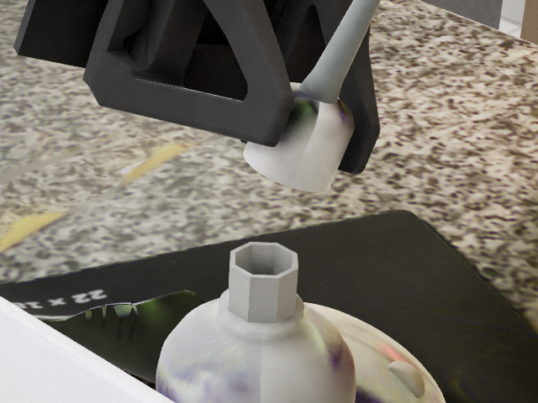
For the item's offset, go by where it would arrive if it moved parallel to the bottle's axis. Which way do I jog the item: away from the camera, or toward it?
toward

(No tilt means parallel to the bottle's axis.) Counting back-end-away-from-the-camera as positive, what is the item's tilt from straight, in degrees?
8 degrees

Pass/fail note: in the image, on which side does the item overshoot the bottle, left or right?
Right

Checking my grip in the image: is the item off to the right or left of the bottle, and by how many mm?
Right, 4.6 mm

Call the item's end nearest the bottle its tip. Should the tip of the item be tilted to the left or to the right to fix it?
The tip should be tilted to the right.
